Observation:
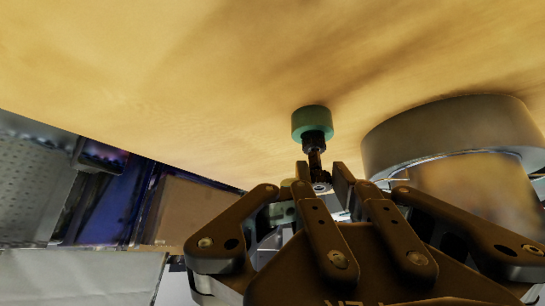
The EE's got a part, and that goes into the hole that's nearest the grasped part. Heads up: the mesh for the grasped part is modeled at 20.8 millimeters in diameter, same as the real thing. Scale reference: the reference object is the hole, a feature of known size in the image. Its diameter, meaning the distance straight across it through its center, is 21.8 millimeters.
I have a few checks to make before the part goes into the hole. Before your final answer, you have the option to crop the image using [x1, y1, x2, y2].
[260, 110, 360, 210]
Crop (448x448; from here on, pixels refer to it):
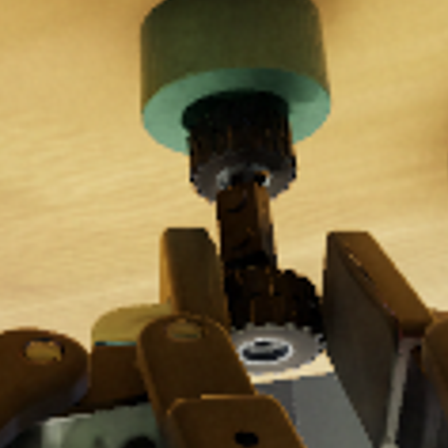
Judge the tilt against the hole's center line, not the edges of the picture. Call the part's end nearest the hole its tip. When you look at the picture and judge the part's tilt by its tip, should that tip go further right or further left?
The tip should go further right.
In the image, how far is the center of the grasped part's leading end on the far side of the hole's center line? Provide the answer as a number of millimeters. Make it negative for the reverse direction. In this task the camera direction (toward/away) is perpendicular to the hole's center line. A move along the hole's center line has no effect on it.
3
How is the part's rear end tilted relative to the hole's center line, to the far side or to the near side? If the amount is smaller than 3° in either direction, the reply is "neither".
Near side
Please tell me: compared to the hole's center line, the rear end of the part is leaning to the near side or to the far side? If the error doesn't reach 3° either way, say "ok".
Near side
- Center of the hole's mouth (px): (235,117)
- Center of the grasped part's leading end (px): (238,134)
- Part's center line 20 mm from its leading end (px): (248,215)
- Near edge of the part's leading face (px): (235,100)
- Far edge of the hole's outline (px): (237,142)
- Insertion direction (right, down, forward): [0.01, -0.91, 0.42]
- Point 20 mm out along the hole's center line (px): (242,208)
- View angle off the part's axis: 51°
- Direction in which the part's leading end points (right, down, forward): [0.02, -0.81, 0.59]
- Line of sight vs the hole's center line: 61°
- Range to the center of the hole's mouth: 19.7 cm
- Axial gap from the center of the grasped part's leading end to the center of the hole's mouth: 2 mm
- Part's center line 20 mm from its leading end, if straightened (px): (245,225)
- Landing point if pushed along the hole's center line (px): (237,124)
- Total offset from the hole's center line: 3 mm
